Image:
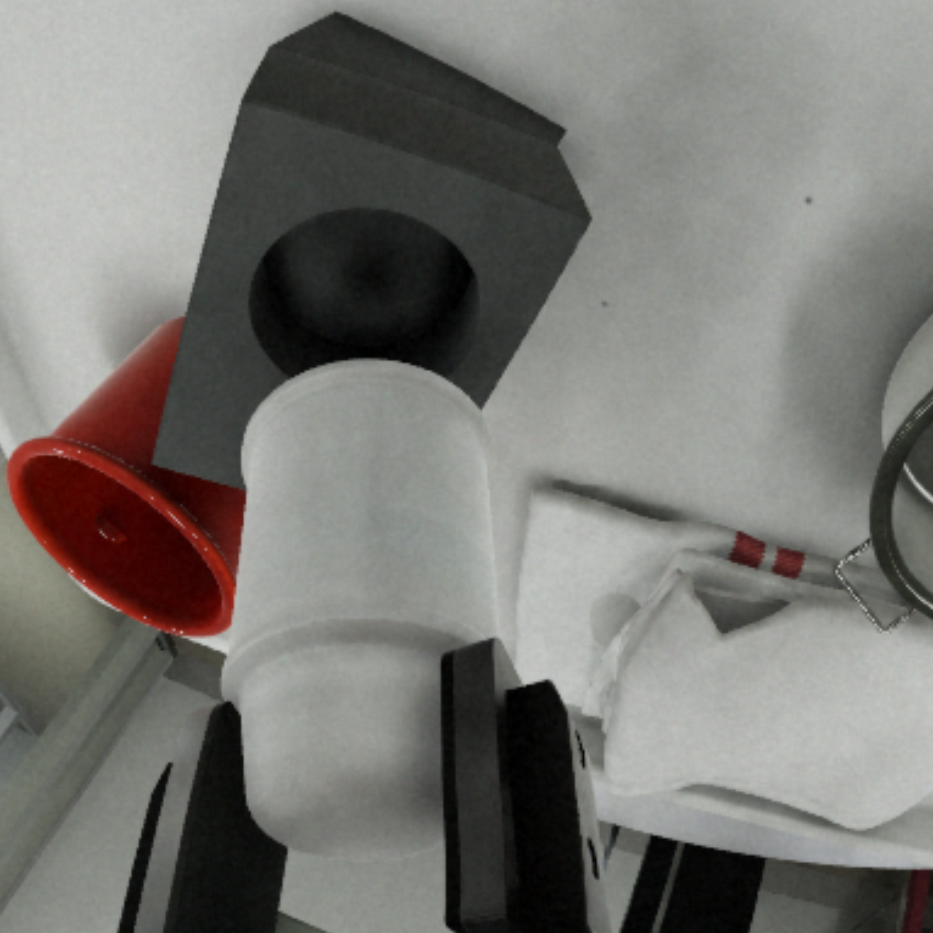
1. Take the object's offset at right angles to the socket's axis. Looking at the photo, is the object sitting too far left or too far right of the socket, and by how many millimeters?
Too far right, 2.2 mm

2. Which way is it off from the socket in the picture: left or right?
Right

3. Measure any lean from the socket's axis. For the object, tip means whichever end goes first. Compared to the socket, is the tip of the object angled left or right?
Left.

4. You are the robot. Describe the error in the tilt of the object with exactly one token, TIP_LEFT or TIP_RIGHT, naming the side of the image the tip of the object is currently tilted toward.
TIP_LEFT

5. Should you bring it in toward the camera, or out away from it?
In toward the camera

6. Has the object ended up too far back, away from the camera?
Yes

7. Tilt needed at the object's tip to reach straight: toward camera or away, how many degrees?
Toward, 3°

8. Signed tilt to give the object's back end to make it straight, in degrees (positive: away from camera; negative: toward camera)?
+3°

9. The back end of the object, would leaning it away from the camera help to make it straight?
Yes
